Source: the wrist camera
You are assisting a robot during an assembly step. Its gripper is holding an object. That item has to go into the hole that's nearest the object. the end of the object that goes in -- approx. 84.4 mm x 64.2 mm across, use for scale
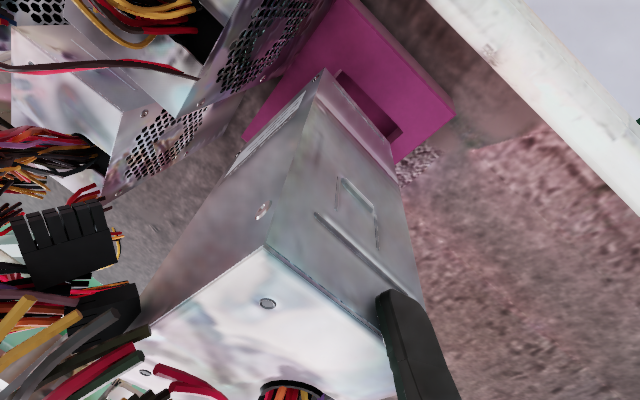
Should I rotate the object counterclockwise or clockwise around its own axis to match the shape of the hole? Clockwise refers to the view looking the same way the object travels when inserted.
counterclockwise
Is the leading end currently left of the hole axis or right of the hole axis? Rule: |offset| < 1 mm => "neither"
left
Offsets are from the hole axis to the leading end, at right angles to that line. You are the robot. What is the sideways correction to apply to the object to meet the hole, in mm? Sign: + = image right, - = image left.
+6.8 mm
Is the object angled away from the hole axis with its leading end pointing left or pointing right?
left
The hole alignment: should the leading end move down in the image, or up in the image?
down
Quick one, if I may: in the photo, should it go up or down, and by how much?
Down, 8.0 mm
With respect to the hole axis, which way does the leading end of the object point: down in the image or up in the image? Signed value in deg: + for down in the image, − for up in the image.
-4
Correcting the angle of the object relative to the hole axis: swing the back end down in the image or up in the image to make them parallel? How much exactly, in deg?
4 degrees up
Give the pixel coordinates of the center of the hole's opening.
[334, 139]
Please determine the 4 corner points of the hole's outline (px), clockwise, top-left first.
[340, 67], [404, 131], [330, 196], [275, 146]
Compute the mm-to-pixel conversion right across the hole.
1.2
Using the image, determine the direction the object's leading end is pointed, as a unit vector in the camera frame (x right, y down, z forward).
[0.09, -0.58, 0.81]
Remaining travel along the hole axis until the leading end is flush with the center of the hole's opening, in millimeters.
37.8 mm
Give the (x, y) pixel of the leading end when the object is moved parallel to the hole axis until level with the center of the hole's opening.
[326, 129]
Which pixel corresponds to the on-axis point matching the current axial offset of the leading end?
[321, 158]
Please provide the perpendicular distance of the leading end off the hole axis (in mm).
10.5
